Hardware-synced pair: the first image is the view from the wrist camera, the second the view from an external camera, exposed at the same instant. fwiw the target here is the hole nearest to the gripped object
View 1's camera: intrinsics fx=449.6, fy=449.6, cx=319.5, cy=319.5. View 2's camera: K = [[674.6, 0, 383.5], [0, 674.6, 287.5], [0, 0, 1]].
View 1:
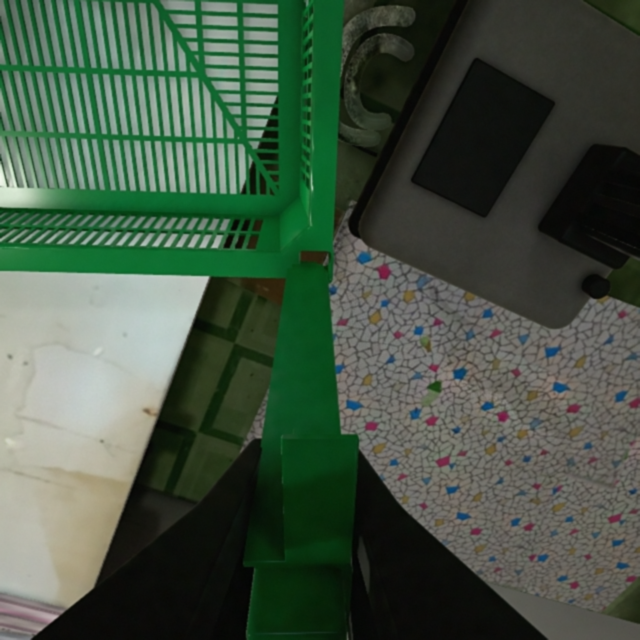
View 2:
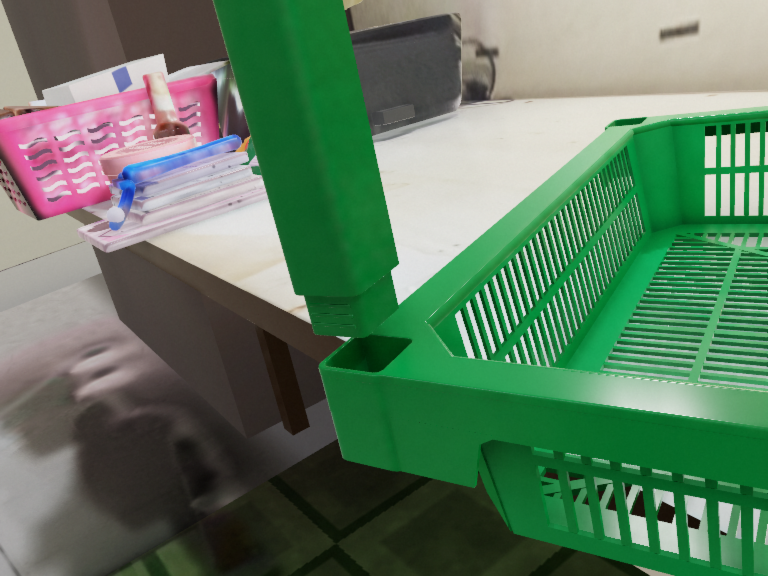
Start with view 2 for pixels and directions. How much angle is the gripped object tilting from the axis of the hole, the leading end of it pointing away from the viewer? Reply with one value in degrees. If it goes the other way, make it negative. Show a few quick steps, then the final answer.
Leading end at (355, 321)
50 mm back along its center line: (304, 113)
If it were straight, that would be at (307, 112)
The difference has a component of 0.2 px away from the viewer
At about 0.48 px/mm, that's 0.2 / 0.48 = 0.4 mm
Its tail end leans asin(0.4 / 50) = 0° that way
Answer: 0
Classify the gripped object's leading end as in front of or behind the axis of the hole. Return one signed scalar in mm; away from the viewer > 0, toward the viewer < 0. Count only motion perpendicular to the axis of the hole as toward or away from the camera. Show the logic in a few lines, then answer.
View 2: leading end at (355, 321), hole at (368, 352)
View 1: leading end at (308, 278), hole at (314, 266)
Let g be the gap along the axis, d the offset away from view 2's camera, and s the offset to the right in view 2
s ≈ -1.4 mm
In view 2 it looks 7.9 mm out along the axis: 0.9 g + 0.44 d = 7.9
In view 1 it looks -3.4 mm across the axis (right is positive): -0.79 d - 0.61 s = -3.4
Solving: g = 6.1 mm, d = 5.4 mm
Answer: 5.4
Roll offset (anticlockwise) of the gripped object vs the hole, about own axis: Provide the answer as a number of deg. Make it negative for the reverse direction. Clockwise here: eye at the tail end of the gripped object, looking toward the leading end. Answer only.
1
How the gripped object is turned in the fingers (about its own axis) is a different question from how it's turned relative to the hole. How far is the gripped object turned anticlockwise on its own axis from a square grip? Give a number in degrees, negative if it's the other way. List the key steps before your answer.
Across its leading end, its midline runs from (330, 320) to (382, 323)
Square in the fingers, that would run from (330, 320) to (382, 323)
So it's rolled about 0°
Answer: 0
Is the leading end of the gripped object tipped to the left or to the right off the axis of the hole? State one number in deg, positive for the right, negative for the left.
1
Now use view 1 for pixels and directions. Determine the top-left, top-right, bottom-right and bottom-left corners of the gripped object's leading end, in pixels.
(292, 263), (323, 263), (323, 293), (292, 292)
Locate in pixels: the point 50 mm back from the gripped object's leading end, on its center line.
(306, 323)
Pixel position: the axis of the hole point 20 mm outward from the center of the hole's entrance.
(314, 279)
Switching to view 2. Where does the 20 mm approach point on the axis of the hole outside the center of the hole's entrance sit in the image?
(351, 274)
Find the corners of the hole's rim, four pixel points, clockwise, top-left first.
(322, 365), (360, 334), (414, 339), (379, 373)
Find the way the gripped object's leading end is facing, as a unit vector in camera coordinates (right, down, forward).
[0.21, 0.91, 0.35]
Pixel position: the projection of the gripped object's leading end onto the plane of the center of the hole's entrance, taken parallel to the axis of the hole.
(361, 344)
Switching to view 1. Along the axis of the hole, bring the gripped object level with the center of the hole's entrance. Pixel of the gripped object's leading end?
(308, 274)
